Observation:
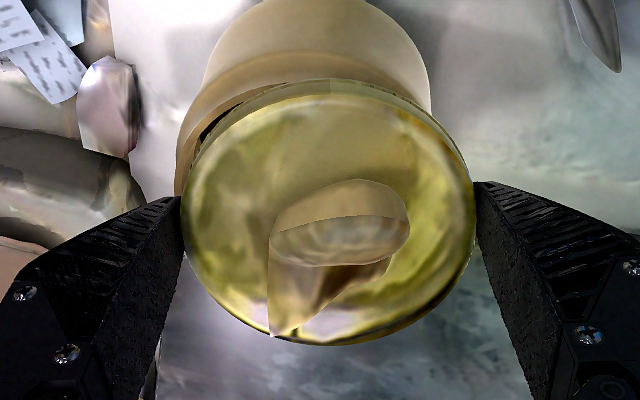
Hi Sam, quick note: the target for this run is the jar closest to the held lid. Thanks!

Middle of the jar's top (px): [304, 205]
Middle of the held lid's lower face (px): [328, 216]
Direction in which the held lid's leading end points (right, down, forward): [0.01, -0.49, 0.87]
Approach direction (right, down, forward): [0.06, -0.55, 0.83]
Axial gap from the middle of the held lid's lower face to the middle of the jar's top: 4.5 mm
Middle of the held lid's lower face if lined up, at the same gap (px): [303, 213]
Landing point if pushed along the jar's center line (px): [328, 207]
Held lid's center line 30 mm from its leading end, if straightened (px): [322, 283]
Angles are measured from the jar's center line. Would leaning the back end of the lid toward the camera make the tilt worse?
Yes
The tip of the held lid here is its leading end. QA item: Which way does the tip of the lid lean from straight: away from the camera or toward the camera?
The tip leans 4.5° away from the camera.
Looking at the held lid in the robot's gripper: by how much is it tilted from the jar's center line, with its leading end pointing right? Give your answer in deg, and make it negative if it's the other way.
-2.3
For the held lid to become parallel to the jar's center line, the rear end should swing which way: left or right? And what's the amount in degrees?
Left, 2.3 degrees
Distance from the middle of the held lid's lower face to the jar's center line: 7.4 mm
